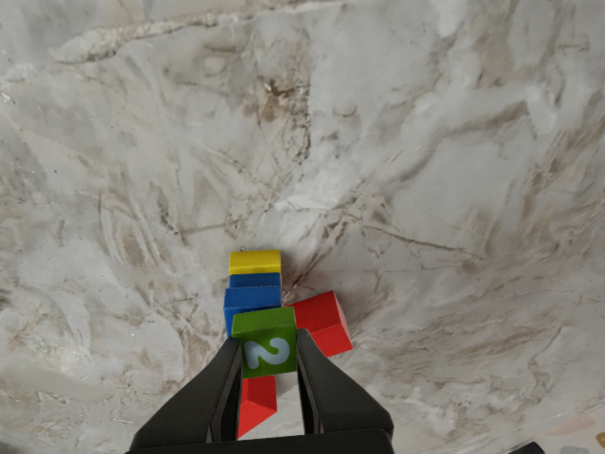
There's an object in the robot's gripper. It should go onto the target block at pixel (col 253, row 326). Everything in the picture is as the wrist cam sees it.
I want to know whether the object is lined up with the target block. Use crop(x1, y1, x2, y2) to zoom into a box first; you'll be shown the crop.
crop(190, 210, 360, 380)
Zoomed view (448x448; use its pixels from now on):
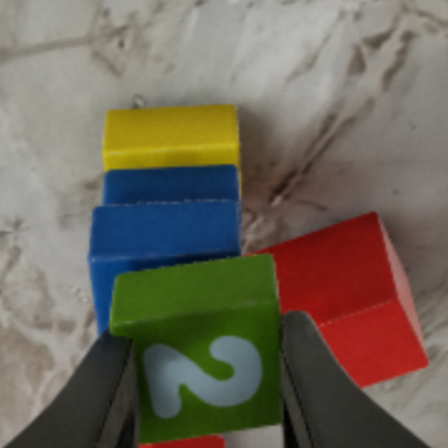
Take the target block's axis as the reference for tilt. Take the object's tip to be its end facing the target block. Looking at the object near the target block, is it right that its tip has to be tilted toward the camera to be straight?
Yes
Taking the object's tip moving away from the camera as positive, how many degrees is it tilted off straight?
11°
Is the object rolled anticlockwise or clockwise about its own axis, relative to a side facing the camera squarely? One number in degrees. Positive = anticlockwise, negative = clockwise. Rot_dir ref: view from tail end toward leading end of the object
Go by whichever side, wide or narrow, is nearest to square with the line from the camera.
8
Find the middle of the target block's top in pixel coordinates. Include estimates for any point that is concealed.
(167, 306)
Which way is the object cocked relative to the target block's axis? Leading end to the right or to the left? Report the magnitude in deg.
1 degree right
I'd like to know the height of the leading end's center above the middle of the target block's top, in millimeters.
4.8
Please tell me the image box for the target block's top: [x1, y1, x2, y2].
[84, 249, 242, 358]
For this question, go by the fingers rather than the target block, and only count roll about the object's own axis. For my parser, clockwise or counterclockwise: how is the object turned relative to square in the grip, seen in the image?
counterclockwise
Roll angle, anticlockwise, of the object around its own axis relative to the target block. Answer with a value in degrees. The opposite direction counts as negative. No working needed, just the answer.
6
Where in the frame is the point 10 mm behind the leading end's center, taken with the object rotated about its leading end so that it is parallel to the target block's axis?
(206, 368)
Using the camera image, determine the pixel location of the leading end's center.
(204, 322)
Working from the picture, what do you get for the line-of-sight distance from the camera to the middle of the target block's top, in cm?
18.8 cm
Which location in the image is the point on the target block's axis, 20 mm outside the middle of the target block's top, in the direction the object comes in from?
(167, 398)
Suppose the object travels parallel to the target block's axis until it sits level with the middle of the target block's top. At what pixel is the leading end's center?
(204, 302)
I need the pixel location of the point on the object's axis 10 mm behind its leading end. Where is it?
(204, 360)
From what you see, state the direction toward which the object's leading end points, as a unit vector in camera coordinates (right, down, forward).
[-0.09, -0.40, 0.91]
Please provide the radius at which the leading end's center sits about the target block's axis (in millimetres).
6.9
